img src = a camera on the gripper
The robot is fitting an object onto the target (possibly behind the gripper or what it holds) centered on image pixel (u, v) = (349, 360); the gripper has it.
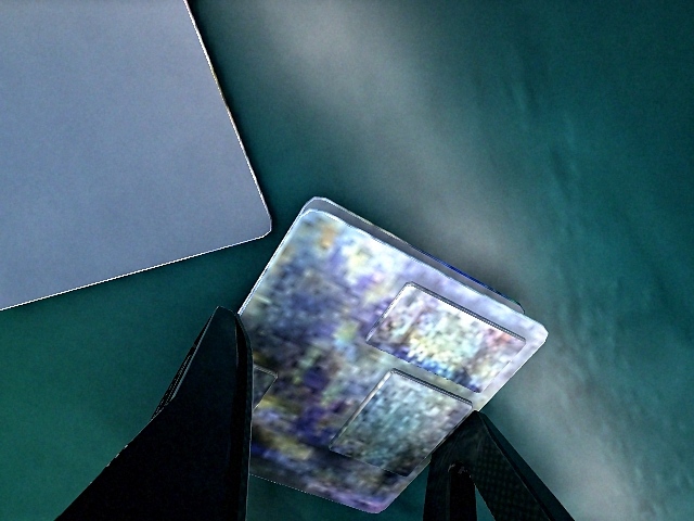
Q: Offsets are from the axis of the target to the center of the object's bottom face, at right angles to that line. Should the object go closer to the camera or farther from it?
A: Farther
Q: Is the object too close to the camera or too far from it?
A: Too close
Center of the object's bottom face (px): x=349, y=387
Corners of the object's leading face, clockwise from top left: x=307, y=200, x=552, y=329, x=378, y=512, x=159, y=441
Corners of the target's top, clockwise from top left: x=310, y=190, x=532, y=309, x=377, y=479, x=179, y=407
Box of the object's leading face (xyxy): [159, 200, 552, 512]
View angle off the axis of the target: 40°
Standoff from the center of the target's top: 13.6 mm
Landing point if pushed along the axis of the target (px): x=346, y=346
